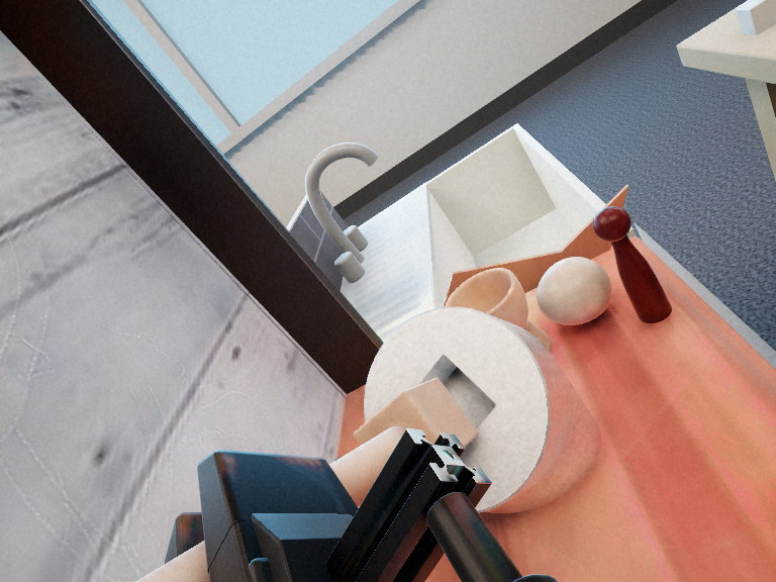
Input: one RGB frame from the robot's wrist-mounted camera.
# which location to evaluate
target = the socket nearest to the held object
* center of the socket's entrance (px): (446, 406)
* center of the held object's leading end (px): (434, 423)
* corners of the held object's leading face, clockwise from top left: (391, 413), (438, 376), (480, 433), (430, 469)
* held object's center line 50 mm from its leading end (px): (375, 461)
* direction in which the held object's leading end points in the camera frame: [0.44, 0.01, 0.90]
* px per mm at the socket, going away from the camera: 2.3
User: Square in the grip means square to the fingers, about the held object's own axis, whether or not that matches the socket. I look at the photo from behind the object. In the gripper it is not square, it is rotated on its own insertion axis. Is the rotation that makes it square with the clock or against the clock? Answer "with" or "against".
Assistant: against
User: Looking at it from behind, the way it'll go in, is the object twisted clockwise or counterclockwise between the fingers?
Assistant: clockwise
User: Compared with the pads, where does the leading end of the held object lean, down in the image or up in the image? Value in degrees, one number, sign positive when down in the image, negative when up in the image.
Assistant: 1
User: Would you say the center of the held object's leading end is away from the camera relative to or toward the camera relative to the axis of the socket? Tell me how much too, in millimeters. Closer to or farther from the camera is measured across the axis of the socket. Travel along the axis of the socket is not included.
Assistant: away, 3.7 mm
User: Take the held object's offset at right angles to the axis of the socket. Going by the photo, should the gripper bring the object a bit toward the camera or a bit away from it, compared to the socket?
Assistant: A bit toward the camera, 3.7 mm.
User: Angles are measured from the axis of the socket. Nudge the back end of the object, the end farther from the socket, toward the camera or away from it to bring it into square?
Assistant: Away from it
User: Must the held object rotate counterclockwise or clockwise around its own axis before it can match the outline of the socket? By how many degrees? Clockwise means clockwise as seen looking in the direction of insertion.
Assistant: counterclockwise, 13°
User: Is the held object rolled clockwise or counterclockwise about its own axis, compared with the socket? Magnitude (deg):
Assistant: clockwise, 13°
